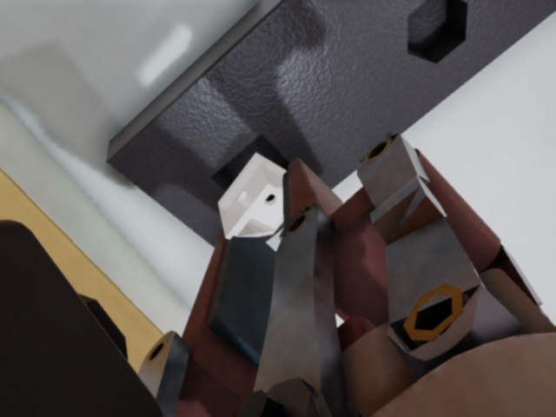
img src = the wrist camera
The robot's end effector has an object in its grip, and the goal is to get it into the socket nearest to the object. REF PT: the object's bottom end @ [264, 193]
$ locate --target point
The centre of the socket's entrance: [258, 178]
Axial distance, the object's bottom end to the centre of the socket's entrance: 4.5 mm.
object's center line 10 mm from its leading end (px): [270, 209]
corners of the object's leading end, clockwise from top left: [255, 152], [309, 184], [271, 230], [217, 202]
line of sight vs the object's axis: 33°
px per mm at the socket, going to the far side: 2.6
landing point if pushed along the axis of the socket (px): [261, 186]
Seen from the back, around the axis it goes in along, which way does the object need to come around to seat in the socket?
Clockwise
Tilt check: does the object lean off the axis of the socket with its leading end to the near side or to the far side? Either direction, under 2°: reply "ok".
ok
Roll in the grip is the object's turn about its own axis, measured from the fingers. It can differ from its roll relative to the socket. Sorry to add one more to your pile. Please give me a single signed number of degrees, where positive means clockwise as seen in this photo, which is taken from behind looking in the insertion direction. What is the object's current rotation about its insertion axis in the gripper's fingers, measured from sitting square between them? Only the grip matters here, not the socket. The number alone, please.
-9
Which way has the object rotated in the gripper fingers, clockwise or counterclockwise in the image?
Counterclockwise
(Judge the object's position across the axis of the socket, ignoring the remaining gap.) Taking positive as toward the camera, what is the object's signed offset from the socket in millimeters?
-3.5 mm
